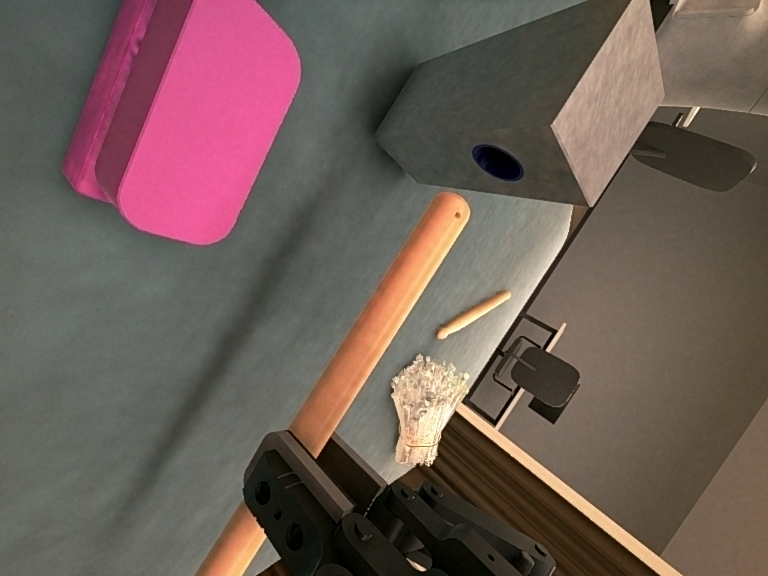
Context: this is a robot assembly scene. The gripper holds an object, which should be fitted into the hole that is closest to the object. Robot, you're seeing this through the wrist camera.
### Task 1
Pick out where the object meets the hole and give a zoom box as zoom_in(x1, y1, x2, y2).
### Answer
zoom_in(310, 70, 620, 380)
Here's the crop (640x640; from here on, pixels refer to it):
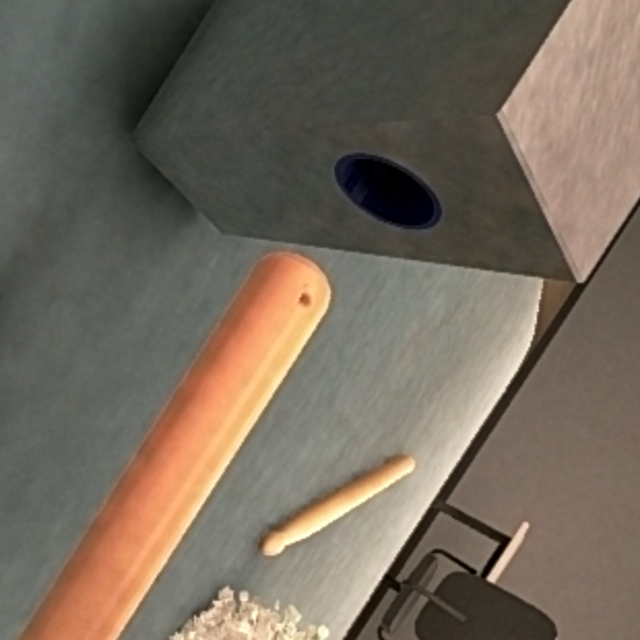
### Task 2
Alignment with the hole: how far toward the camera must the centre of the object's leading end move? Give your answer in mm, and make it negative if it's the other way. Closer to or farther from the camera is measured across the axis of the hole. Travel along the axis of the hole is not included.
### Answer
-5.9
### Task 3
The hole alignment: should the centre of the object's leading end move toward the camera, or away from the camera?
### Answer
away
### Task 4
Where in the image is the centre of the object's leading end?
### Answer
(305, 263)
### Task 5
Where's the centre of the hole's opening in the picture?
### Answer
(386, 193)
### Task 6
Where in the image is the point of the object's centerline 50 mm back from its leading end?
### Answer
(154, 501)
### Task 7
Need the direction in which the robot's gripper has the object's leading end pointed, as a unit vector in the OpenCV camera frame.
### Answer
[0.53, -0.84, -0.02]
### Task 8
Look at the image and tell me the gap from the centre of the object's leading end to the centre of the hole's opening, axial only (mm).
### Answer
20.6 mm
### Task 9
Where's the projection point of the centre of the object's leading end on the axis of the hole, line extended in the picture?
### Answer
(325, 288)
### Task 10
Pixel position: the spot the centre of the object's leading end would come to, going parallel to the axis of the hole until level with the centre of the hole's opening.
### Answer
(368, 164)
